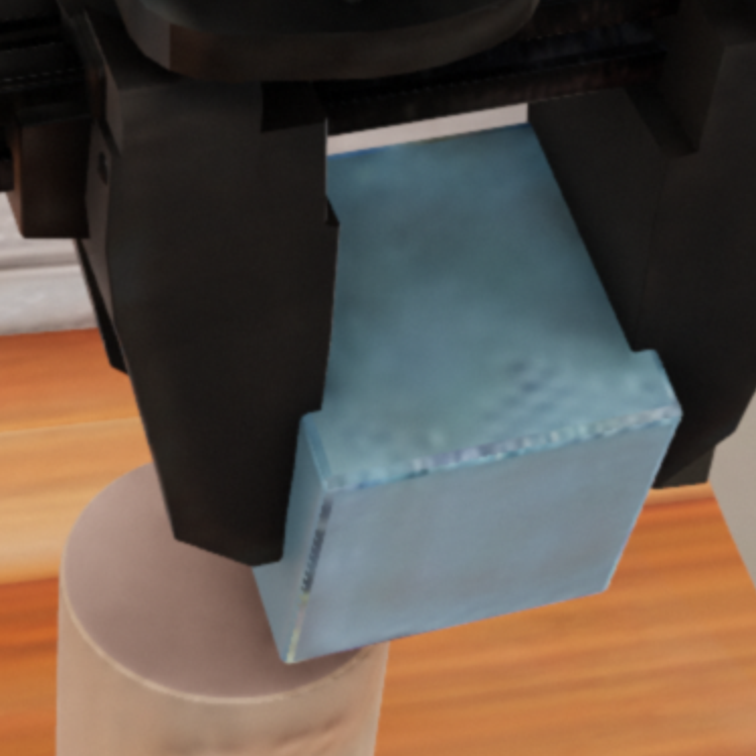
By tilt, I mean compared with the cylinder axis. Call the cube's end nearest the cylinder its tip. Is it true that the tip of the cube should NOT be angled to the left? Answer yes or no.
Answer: yes
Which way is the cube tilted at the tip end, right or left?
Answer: Left
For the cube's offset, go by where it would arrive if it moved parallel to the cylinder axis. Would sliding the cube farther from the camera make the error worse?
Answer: Yes
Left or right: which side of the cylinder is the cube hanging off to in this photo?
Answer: right
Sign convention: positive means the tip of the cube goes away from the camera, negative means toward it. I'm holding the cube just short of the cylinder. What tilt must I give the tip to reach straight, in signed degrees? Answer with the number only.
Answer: -10.9
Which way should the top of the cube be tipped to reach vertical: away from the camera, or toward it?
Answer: away
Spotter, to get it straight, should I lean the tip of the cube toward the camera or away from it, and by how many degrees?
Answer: Toward the camera, 10.9°
